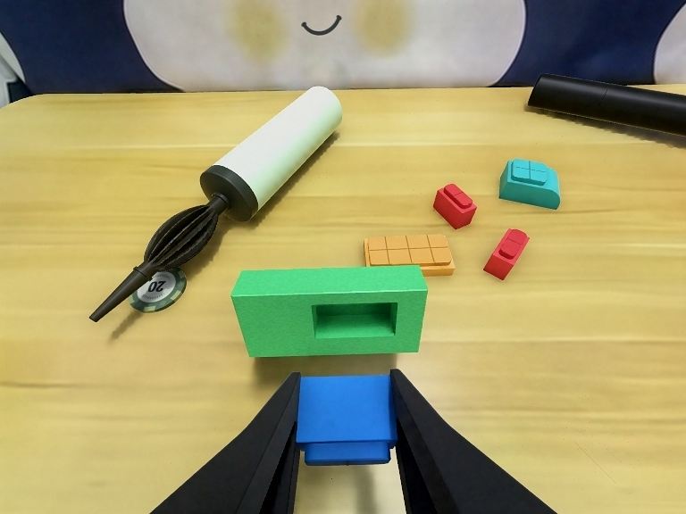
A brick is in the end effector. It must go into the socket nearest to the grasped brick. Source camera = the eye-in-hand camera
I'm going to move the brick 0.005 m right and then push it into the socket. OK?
Not yet. Tilt the brick's rear end 16° to the near side, pivoting on its leading end. Then make that move, and push it straight in.
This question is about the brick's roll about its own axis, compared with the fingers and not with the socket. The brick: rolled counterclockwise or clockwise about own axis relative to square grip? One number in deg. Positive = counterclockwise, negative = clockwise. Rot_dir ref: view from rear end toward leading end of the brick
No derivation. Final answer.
-1
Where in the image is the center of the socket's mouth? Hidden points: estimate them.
x=354, y=321
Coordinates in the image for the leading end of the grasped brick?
x=345, y=383
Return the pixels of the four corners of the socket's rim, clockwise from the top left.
x=311, y=304, x=398, y=302, x=395, y=336, x=314, y=338
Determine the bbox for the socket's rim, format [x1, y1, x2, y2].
[311, 302, 398, 338]
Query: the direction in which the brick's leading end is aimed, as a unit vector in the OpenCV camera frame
[-0.02, -0.75, 0.66]
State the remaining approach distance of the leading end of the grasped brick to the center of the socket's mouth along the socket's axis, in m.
0.029 m
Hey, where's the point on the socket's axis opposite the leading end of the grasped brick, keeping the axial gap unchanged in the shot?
x=358, y=380
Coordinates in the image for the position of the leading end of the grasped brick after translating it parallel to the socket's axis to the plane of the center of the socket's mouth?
x=344, y=324
